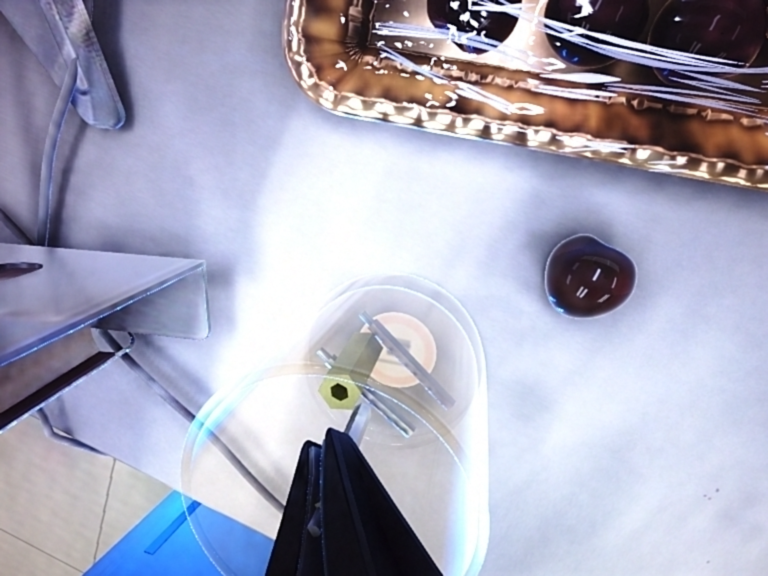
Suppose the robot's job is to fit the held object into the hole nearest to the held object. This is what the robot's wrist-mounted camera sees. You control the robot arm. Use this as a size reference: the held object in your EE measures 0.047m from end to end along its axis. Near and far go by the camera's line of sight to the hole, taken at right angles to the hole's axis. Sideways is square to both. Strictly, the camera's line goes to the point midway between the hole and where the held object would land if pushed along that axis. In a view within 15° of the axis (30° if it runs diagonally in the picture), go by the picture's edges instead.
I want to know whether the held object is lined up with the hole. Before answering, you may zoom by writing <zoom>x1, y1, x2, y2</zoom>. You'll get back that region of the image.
<zoom>310, 340, 450, 480</zoom>
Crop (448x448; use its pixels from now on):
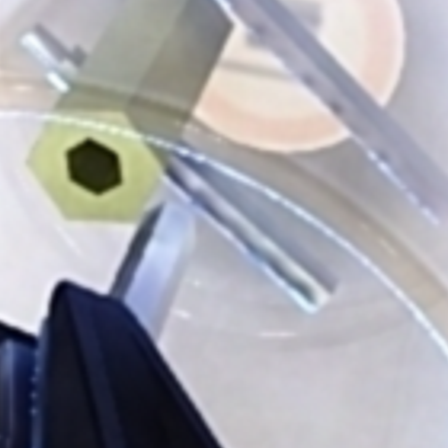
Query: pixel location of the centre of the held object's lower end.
[170, 226]
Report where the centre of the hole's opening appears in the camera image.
[93, 167]
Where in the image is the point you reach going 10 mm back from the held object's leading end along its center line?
[144, 287]
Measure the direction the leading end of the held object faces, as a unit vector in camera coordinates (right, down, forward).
[0.19, -0.32, 0.93]
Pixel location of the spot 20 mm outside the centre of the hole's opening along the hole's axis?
[31, 275]
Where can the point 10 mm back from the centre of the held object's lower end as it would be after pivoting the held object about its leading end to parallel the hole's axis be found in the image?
[143, 285]
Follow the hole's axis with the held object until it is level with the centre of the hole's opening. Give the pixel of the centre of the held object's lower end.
[196, 169]
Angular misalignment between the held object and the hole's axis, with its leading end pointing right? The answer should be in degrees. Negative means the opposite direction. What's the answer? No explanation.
-1
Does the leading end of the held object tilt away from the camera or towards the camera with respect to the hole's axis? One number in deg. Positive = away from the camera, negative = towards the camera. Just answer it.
-1
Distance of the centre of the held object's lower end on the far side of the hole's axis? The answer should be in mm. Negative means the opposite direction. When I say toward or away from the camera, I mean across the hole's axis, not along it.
-5
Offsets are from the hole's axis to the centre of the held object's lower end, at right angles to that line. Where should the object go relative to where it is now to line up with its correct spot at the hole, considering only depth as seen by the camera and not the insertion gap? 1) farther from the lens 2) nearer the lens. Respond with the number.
1
